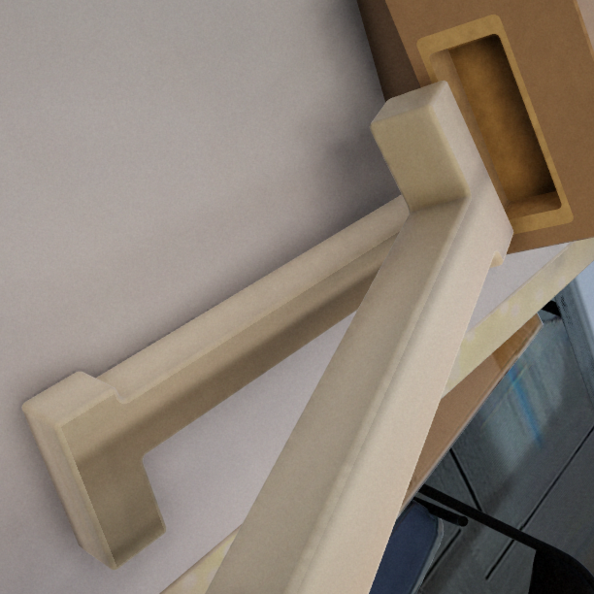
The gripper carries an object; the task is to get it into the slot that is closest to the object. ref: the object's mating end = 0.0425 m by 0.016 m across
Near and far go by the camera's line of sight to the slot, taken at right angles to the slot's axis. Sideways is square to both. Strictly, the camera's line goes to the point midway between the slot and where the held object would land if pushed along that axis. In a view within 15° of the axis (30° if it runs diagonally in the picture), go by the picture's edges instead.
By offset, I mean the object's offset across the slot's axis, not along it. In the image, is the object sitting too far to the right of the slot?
No
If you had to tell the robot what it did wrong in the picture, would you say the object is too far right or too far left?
I'd say it's too far left.
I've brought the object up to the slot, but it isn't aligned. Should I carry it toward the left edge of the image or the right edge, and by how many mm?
The right edge, 3.3 mm
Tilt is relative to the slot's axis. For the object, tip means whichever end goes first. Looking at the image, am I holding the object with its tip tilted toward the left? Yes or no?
Yes
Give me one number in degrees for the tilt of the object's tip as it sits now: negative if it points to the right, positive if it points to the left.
+6°
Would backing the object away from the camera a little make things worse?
Yes
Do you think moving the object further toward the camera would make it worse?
No
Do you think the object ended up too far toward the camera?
No
